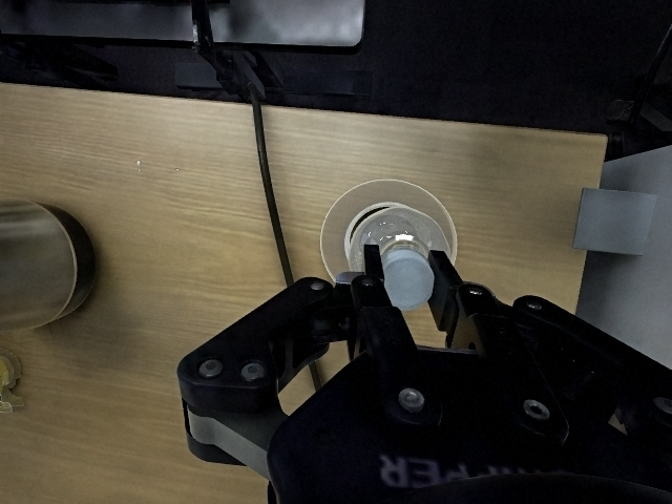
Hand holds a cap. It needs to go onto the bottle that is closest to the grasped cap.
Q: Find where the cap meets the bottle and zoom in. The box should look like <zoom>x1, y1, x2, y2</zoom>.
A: <zoom>340, 230, 450, 340</zoom>
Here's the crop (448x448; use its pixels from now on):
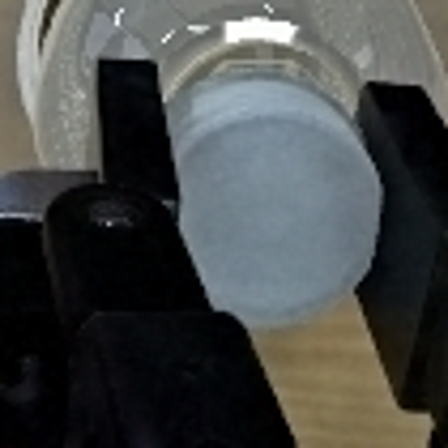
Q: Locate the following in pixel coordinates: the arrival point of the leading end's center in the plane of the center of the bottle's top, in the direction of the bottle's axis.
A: [244, 179]
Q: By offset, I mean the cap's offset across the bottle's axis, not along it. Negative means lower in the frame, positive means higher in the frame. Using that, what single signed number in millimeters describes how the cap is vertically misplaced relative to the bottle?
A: -4 mm
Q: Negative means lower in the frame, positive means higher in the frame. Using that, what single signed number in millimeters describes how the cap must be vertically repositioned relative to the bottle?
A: +4 mm
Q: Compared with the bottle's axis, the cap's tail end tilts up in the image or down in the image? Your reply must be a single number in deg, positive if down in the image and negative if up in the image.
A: 10
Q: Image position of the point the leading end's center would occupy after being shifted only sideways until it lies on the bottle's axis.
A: [268, 153]
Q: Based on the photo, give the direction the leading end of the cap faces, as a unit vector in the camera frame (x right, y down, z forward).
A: [0.03, -0.26, 0.97]
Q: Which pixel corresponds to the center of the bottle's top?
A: [263, 147]
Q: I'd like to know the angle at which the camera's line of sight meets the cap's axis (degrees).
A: 21 degrees
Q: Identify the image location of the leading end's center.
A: [248, 186]
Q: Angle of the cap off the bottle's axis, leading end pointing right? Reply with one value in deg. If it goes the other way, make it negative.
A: -5
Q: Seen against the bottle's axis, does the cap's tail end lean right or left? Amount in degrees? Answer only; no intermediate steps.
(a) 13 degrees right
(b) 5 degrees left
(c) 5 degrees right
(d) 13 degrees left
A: c
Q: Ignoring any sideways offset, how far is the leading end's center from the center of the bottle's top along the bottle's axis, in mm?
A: Can't tell exactly when looking along the axis: roughly 0 to 14 mm. A side view would help.
